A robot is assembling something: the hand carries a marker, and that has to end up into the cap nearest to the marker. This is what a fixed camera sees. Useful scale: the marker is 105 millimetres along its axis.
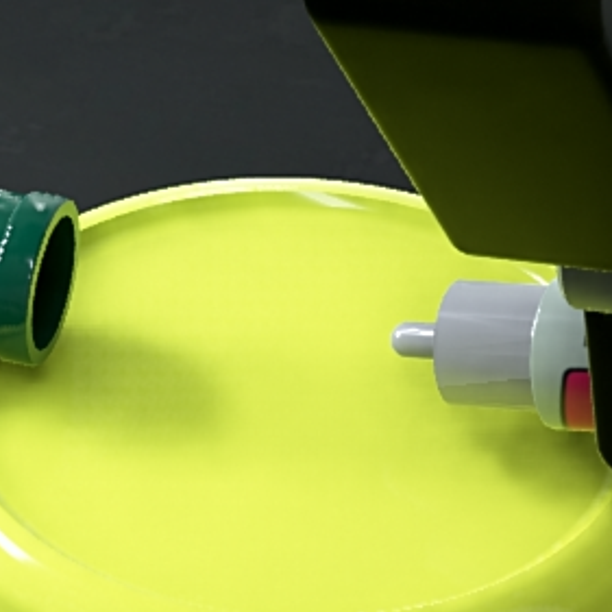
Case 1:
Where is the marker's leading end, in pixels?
[391, 339]

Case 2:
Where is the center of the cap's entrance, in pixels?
[53, 282]

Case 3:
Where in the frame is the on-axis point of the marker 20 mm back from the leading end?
[568, 349]

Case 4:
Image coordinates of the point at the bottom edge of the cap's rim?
[39, 351]

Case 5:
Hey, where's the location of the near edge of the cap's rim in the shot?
[36, 279]

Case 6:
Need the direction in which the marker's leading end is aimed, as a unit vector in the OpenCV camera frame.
[-0.89, -0.06, 0.45]

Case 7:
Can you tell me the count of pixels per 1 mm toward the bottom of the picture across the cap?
9.3

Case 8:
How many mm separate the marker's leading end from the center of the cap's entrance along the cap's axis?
36.6 mm

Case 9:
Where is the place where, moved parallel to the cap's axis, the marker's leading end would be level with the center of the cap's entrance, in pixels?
[66, 271]

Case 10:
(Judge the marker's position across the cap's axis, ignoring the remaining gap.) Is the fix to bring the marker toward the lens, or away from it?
Toward the lens, 4.4 mm.

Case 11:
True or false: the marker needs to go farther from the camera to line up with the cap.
False

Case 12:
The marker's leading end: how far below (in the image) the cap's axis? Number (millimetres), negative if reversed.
-1.4

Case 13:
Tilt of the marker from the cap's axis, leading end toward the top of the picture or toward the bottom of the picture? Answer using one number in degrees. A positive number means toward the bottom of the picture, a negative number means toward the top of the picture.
+8

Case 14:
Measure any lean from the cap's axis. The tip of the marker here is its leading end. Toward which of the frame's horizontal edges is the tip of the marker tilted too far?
Toward the bottom edge

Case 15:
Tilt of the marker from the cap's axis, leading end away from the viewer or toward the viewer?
Away

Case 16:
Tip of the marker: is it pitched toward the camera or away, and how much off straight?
Away, 12°
